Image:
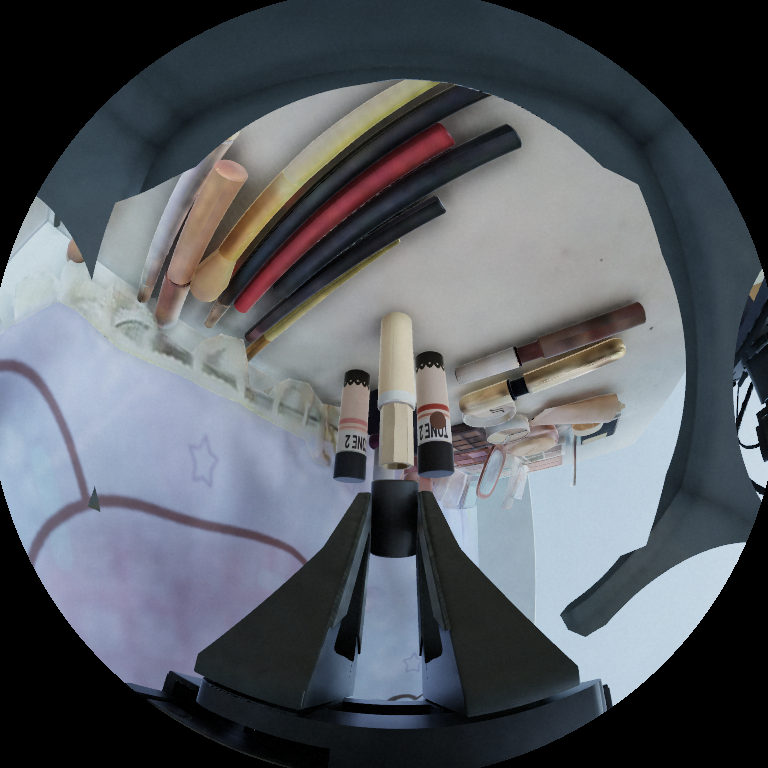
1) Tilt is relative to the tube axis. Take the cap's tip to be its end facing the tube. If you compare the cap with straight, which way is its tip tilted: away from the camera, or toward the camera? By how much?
Toward the camera, 7.6 degrees
